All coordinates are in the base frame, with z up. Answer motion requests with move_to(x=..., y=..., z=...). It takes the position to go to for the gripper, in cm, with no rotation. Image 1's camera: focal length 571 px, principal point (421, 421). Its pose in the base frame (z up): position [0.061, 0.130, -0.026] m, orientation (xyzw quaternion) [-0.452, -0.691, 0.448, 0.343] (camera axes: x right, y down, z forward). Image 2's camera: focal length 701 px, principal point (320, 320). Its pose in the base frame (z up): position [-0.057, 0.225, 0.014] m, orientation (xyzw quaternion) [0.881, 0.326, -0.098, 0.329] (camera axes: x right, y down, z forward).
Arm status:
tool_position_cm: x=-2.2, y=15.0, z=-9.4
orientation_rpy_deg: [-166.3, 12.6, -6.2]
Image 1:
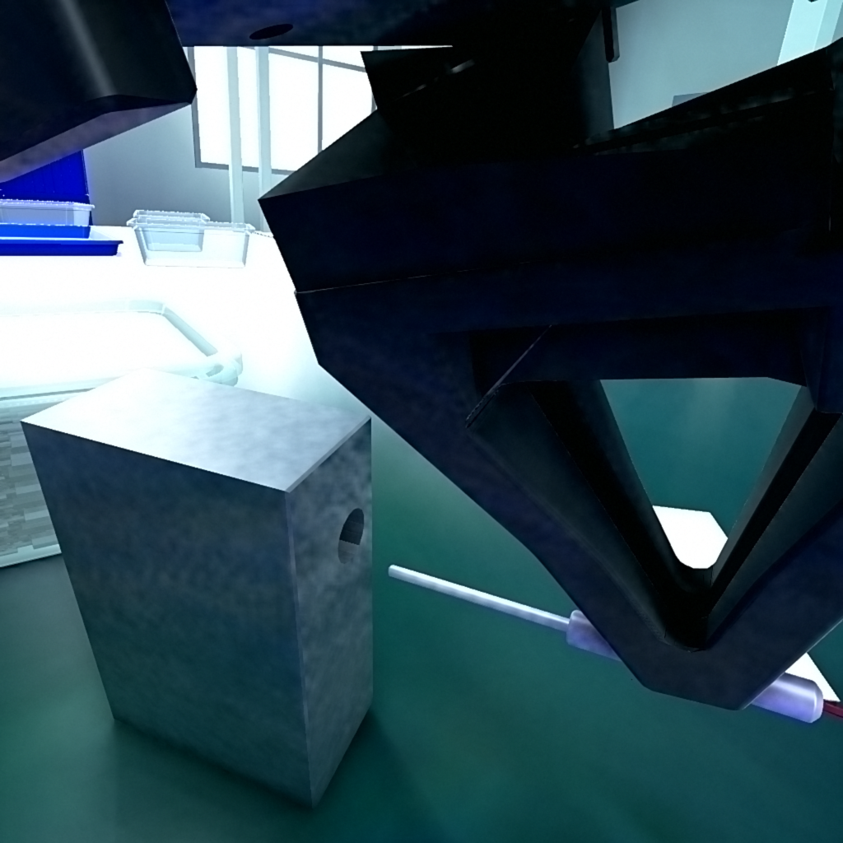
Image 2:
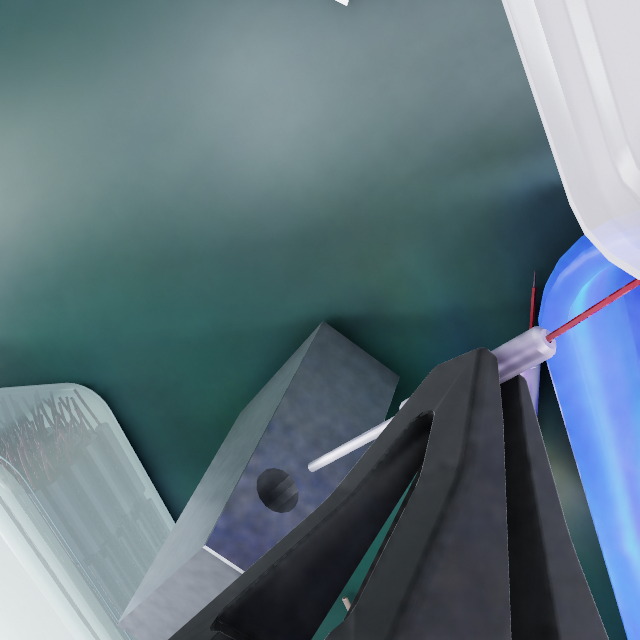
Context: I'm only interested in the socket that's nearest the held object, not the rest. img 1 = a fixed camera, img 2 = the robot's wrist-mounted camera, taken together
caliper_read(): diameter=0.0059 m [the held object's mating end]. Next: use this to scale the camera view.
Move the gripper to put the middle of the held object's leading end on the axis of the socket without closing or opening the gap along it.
move_to(x=-2.4, y=15.0, z=-9.0)
